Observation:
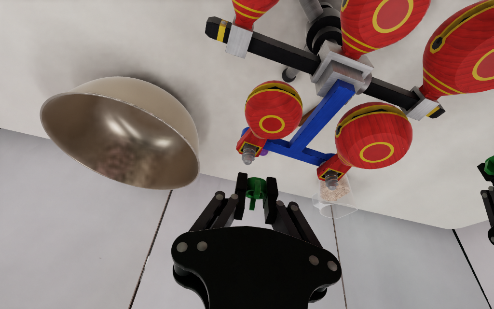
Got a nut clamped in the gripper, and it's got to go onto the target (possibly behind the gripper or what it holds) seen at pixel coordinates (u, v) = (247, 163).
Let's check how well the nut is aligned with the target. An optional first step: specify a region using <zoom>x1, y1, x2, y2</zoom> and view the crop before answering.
<zoom>210, 130, 310, 230</zoom>
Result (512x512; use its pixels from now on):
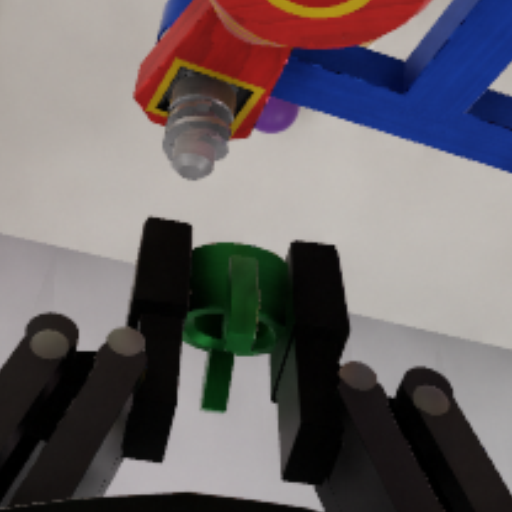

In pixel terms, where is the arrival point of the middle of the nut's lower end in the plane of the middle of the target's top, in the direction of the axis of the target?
[243, 196]

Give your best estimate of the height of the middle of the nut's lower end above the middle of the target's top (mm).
13.7

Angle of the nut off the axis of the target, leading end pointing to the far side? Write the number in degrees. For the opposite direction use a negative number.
-4

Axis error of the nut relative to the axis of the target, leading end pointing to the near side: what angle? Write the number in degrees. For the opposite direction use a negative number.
4

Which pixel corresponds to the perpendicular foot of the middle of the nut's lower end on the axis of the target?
[182, 245]

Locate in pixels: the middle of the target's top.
[191, 172]

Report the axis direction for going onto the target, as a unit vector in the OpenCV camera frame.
[0.11, -0.78, 0.61]

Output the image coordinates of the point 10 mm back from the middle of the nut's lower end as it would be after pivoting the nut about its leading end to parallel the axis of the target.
[230, 325]

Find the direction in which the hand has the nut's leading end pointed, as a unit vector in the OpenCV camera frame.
[0.12, -0.82, 0.56]

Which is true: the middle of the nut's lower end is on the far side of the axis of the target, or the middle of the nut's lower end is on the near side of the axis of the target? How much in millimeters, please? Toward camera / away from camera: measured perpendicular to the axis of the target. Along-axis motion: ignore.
4.9 mm to the far side

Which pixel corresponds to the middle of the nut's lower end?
[236, 268]

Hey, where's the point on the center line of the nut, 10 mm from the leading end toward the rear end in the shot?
[230, 327]

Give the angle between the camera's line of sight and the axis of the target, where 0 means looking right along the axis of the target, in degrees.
55
